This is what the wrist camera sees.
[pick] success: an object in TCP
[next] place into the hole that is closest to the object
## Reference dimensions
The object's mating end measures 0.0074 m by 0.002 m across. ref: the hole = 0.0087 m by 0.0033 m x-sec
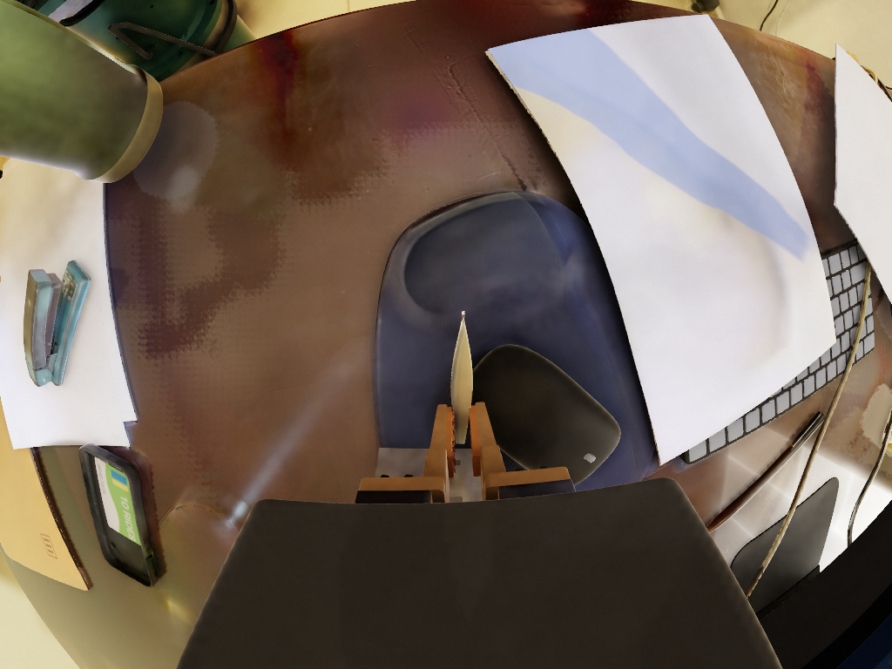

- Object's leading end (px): (460, 442)
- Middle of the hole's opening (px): (453, 462)
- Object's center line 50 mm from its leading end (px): (462, 353)
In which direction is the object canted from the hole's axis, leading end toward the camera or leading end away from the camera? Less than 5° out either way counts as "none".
Toward
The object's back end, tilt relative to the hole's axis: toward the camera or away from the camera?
Away
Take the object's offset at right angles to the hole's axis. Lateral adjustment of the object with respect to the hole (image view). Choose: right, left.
Left
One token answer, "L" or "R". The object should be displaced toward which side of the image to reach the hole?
L
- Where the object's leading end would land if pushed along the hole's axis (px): (459, 459)
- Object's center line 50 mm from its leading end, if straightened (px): (461, 363)
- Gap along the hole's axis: 13.8 mm
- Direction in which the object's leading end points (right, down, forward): [0.00, 0.89, 0.45]
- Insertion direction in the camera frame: [0.01, 0.82, 0.57]
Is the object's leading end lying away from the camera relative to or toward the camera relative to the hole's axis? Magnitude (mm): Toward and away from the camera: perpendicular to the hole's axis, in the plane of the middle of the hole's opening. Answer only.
Away, 2.1 mm
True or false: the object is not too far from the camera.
False
